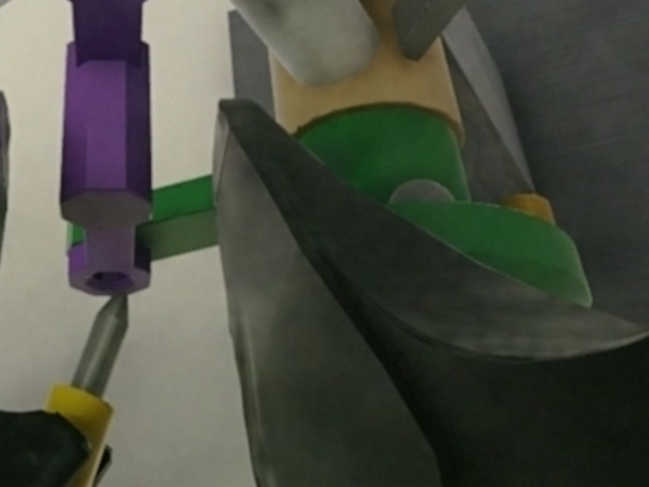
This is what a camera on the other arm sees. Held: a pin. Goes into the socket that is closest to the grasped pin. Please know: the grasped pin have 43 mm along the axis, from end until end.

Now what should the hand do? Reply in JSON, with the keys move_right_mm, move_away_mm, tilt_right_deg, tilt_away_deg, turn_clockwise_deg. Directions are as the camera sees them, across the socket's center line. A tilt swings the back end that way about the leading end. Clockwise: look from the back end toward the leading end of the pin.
{"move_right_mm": -2.8, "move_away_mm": -1.2, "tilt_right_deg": 21, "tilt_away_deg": -7, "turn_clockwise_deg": 0}
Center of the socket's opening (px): [109, 280]
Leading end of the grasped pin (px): [122, 293]
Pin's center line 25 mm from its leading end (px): [79, 411]
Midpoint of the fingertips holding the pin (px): [51, 408]
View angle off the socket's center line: 68.1°
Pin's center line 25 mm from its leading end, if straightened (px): [123, 417]
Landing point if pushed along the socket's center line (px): [122, 282]
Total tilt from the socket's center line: 21.8°
